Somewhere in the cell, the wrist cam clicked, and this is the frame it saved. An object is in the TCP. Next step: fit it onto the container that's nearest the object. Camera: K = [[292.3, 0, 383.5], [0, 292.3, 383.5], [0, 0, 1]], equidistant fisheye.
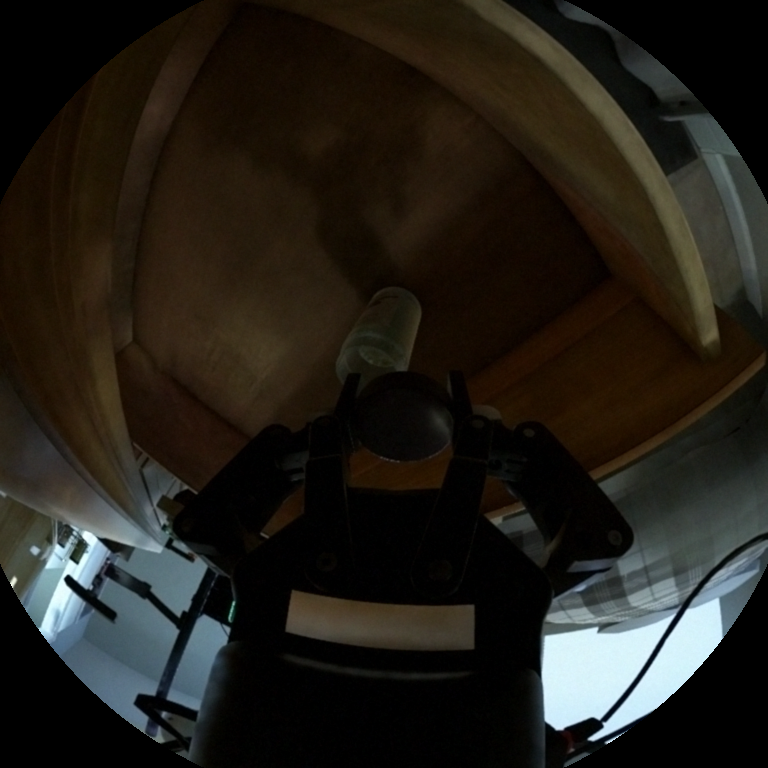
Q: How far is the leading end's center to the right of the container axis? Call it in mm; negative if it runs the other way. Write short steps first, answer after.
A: Leading end at (404, 411), container at (367, 374)
Gap along the axis ≈ 32.7 mm
Pushed straight on, it lands at (414, 368)
Its miss has a component of 42.4 px to the right
Scale that way ≈ 1.82 px/mm
Offset = 42.4 / 1.82 = 23.3 mm
Answer: 23.3

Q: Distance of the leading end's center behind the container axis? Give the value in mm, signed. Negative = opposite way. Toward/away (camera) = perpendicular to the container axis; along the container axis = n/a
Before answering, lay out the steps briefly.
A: Leading end at (404, 411), container at (367, 374)
Gap along the axis ≈ 32.7 mm
Pushed straight on, it lands at (414, 368)
Its miss has a component of 19.7 px toward the viewer
Scale that way ≈ 1.41 px/mm
Offset = 19.7 / 1.41 = 14.0 mm
Answer: -14.0

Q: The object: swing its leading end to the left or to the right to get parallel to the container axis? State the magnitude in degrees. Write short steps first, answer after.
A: Leading end at (404, 411)
10 mm back along its center line: (403, 426)
If it were straight, that would be at (400, 427)
The difference has a component of 2.2 px to the right
At about 2.32 px/mm, that's 2.2 / 2.32 = 0.9 mm
Its back end leans asin(0.9 / 10) = 5° that way, so its leading end points to the left
Answer: 5° right
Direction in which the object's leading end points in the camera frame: [0.09, -0.58, 0.81]
